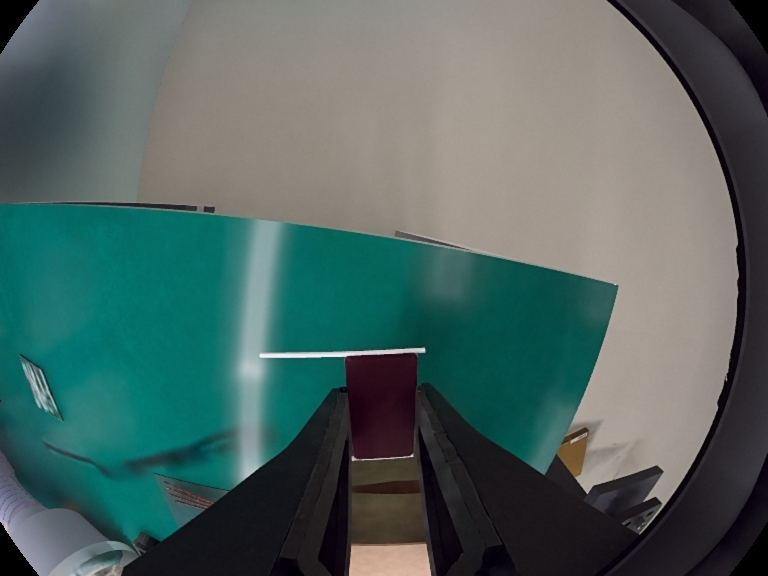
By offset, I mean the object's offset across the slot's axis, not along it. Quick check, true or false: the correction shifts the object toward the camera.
False

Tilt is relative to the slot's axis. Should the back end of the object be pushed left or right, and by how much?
Right, 4°

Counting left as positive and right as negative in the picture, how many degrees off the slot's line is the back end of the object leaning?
4°

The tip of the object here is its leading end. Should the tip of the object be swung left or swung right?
It should be swung left.

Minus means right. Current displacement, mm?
16 mm

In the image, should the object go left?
No

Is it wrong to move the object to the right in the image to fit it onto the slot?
No
